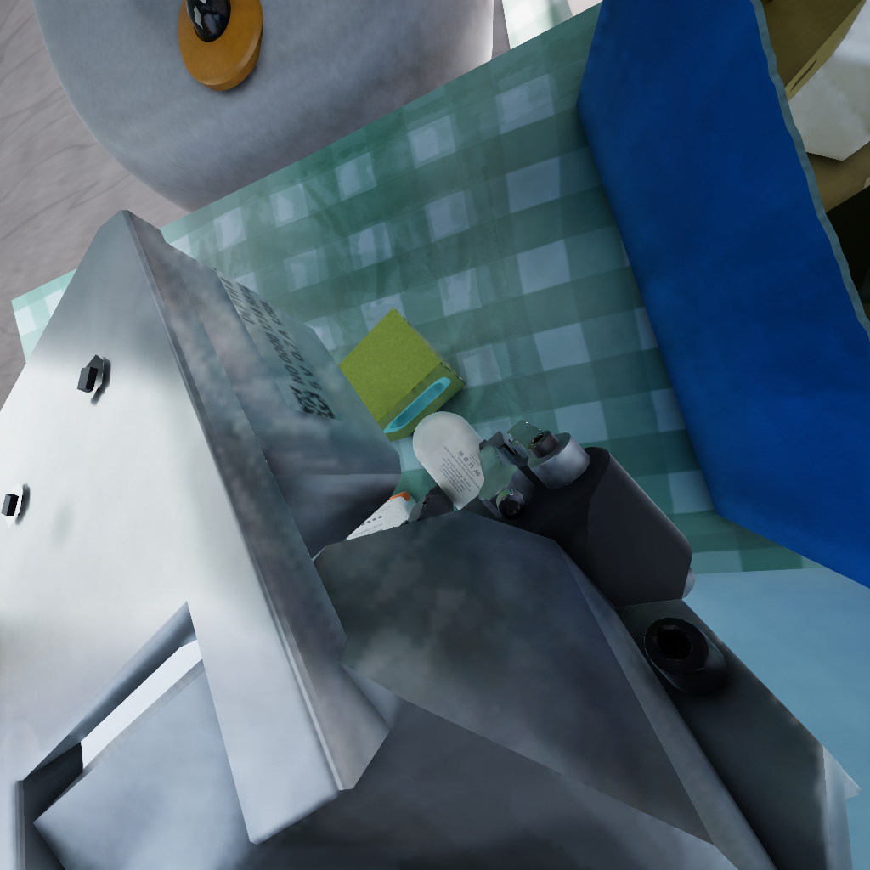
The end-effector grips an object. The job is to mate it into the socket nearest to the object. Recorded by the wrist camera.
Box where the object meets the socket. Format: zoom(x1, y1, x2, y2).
zoom(360, 330, 520, 490)
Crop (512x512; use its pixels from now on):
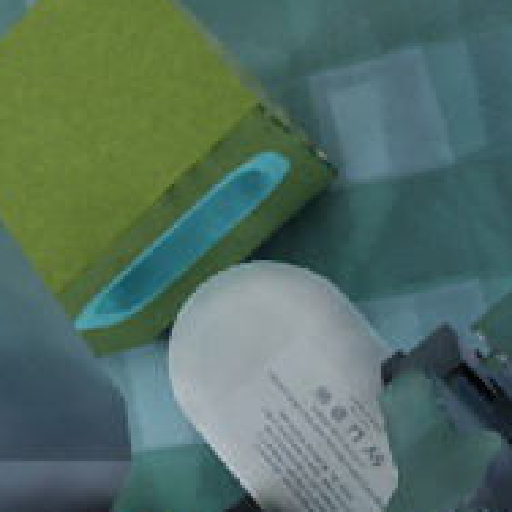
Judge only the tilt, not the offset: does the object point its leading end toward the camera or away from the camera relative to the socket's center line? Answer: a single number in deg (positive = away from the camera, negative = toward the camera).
5
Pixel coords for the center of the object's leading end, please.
(210, 287)
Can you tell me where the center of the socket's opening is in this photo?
(185, 245)
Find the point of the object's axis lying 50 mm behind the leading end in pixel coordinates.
(378, 486)
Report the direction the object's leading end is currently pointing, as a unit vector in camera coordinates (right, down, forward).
[-0.63, -0.76, 0.17]
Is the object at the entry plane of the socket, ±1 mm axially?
no
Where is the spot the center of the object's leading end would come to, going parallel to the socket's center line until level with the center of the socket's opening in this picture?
(178, 249)
